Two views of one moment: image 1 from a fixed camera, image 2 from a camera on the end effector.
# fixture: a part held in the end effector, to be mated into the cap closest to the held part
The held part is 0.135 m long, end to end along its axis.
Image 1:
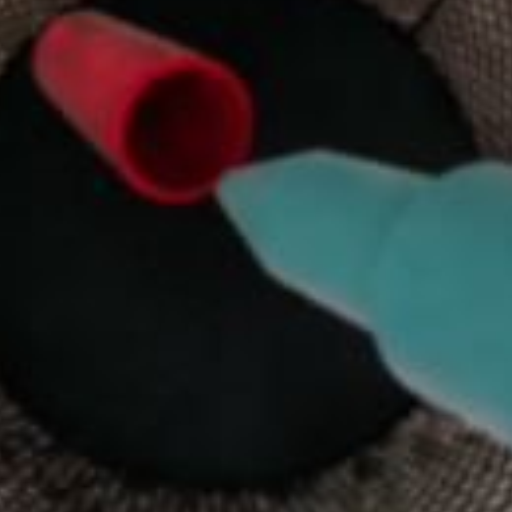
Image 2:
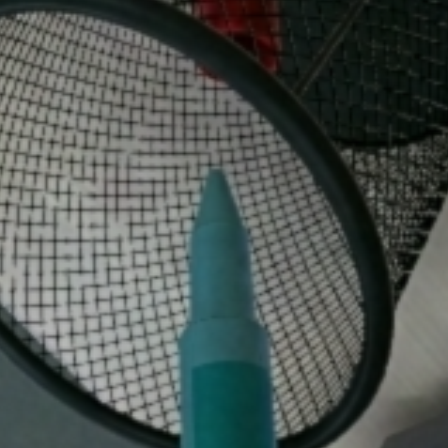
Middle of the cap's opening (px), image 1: [185, 130]
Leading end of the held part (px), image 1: [229, 186]
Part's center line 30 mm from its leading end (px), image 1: [424, 264]
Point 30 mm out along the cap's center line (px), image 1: [306, 215]
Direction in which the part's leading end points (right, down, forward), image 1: [-0.61, -0.32, 0.72]
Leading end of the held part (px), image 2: [216, 172]
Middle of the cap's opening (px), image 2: [238, 60]
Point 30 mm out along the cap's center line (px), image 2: [242, 201]
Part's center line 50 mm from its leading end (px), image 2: [227, 414]
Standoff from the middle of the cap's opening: 23.7 mm
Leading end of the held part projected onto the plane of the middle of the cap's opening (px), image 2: [213, 62]
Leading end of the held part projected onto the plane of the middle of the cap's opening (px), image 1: [145, 124]
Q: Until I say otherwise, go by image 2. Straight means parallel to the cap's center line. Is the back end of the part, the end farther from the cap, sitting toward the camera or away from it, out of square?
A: Toward the camera
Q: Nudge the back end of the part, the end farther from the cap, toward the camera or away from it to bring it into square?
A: Away from it
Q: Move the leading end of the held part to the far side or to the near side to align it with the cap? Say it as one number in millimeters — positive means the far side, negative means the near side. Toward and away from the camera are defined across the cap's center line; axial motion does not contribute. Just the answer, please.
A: -0.3
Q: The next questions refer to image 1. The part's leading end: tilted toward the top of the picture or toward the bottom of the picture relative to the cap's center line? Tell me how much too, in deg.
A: Down, 6°
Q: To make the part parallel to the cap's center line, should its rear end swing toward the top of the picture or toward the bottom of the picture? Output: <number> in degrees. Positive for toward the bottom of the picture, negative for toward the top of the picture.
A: 6
